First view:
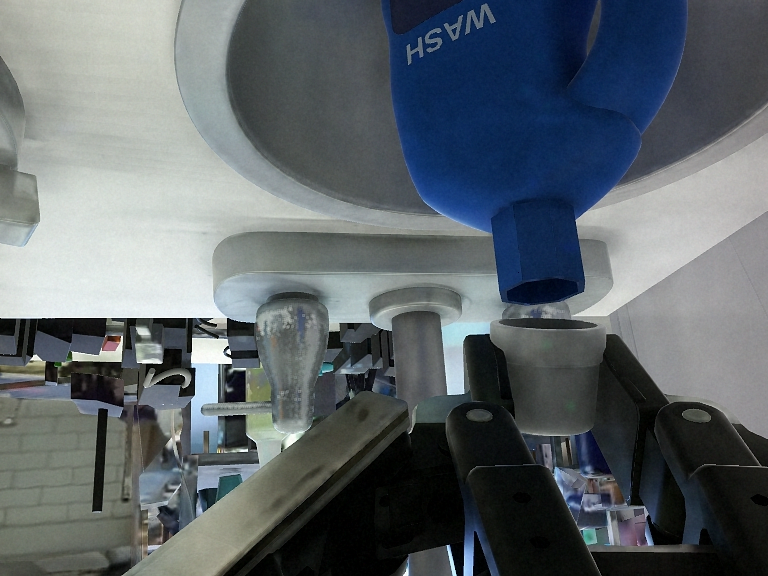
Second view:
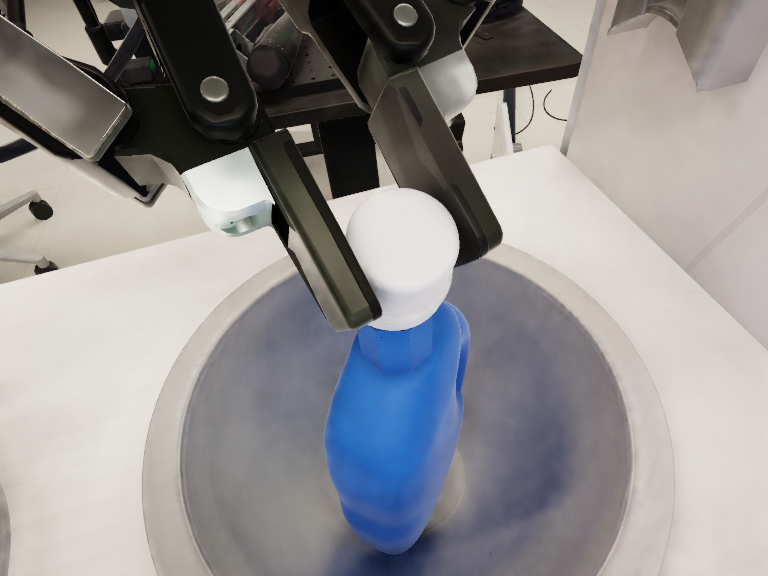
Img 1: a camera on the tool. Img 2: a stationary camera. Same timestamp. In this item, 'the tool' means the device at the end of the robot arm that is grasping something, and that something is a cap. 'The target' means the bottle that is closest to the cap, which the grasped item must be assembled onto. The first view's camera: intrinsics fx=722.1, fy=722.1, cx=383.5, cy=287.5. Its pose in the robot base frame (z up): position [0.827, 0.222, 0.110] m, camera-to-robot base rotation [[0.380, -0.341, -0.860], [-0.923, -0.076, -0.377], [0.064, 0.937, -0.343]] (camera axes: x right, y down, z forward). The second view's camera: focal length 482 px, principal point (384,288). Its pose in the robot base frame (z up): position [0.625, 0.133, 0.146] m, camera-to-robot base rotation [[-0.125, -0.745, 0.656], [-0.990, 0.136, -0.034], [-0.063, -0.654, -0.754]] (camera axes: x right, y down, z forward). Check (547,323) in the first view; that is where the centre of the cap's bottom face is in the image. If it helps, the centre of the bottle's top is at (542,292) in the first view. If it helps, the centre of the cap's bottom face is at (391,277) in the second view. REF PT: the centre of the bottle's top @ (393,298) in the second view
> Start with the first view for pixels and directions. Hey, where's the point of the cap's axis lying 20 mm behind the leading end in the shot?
(545,411)

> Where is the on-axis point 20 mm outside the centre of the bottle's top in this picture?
(555,378)

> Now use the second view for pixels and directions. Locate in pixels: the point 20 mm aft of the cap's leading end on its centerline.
(402,242)

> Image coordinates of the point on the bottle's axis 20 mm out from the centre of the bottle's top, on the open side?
(389,238)

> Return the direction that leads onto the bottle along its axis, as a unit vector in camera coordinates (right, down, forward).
[0.06, 0.65, 0.75]

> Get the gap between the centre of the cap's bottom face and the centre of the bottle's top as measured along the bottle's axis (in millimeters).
8 mm

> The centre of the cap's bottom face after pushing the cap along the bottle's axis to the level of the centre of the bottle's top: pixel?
(393,298)

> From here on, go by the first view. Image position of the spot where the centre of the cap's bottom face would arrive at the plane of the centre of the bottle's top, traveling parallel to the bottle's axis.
(542,291)

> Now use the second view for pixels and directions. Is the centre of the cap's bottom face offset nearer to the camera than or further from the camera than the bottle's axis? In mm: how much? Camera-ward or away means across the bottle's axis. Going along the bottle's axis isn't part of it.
0 mm

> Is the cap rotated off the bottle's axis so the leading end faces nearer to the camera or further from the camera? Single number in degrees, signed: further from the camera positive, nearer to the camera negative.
23

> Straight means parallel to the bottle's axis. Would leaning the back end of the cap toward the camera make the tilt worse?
Yes

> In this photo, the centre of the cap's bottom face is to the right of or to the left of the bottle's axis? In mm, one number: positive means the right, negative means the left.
0

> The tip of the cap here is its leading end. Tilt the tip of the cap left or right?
Right

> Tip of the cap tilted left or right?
Left
